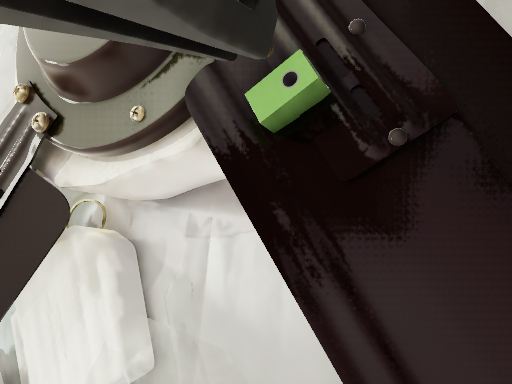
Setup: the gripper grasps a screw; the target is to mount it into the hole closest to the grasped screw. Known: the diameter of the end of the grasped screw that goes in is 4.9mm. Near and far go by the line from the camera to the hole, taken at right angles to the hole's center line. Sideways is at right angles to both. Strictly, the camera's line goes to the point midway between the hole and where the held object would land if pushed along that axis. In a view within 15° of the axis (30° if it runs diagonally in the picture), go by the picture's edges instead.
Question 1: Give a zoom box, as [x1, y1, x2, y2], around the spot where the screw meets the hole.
[260, 30, 360, 130]
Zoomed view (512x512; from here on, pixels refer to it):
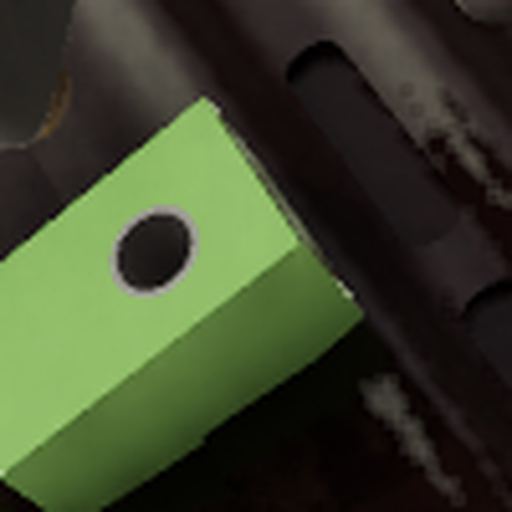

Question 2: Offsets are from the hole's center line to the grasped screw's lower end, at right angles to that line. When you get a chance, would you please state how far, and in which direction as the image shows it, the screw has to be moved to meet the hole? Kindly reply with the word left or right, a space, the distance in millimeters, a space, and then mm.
left 1.3 mm

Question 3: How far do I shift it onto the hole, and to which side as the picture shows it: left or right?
1.3 mm to the left

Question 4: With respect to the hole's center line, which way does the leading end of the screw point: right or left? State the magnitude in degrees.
Unclear from this view: somewhere between 6° left and 22° right. I'd look again from closer, or from another side.

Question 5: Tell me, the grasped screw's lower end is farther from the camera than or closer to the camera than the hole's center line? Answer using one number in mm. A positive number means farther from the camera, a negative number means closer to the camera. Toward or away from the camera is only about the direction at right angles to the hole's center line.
1.0

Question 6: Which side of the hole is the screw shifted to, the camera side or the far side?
The far side, 1.0 mm.

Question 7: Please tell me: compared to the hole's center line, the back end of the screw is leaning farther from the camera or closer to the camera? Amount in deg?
Can't tell exactly from this view: probably between 21° closer and 7° farther. A closer look or another angle would help.

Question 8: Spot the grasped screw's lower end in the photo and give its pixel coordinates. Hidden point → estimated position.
(41, 104)

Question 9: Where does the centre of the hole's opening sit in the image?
(153, 251)

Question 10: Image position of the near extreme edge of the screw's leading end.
(64, 128)

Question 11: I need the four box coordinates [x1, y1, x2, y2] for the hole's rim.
[116, 212, 192, 290]

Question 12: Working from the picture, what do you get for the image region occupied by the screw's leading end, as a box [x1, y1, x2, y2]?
[6, 65, 76, 143]

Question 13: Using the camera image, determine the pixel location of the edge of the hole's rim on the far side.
(130, 227)

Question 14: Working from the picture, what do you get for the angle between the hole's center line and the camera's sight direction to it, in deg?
36

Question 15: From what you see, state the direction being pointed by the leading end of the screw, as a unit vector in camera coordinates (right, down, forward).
[0.52, 0.11, 0.85]

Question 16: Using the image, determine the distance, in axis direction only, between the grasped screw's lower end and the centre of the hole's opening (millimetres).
17.5

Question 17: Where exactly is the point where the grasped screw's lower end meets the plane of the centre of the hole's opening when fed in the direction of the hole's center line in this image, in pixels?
(159, 228)

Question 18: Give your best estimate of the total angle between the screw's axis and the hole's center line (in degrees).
5
